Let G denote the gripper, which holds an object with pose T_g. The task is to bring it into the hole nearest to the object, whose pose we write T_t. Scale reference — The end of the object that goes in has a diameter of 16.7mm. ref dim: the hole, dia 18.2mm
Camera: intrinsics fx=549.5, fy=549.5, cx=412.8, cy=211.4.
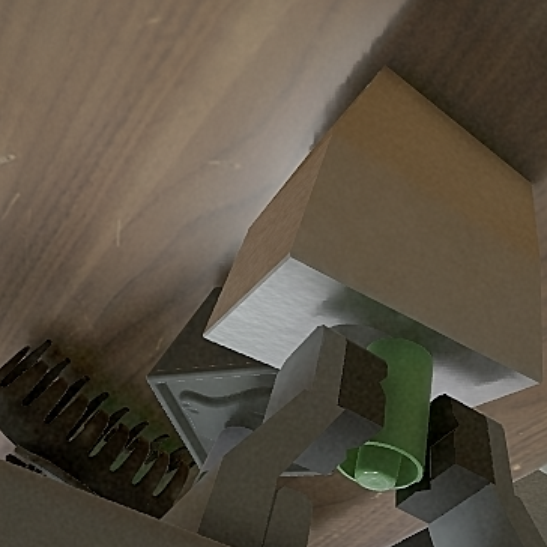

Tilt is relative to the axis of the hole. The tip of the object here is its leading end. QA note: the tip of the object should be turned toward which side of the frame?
Left
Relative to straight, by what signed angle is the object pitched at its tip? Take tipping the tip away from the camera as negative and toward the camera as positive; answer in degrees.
-10°
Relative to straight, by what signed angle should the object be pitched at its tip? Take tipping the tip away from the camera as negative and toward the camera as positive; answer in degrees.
+10°
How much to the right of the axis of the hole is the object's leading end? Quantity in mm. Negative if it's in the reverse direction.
8.9
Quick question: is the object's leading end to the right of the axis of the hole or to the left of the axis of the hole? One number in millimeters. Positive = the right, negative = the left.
8.9
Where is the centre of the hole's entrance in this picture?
[361, 345]
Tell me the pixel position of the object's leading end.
[398, 360]
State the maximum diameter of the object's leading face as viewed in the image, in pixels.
71 px
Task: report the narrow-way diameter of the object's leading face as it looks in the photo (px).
43 px
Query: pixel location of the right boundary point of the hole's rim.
[400, 352]
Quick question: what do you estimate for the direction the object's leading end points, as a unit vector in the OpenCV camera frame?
[0.14, -0.61, 0.78]
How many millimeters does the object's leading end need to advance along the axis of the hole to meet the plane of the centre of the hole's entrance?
2.7 mm
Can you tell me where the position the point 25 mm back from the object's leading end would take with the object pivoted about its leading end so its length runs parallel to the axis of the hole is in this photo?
[378, 480]
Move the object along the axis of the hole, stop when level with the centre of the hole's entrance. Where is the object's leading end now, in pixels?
[400, 349]
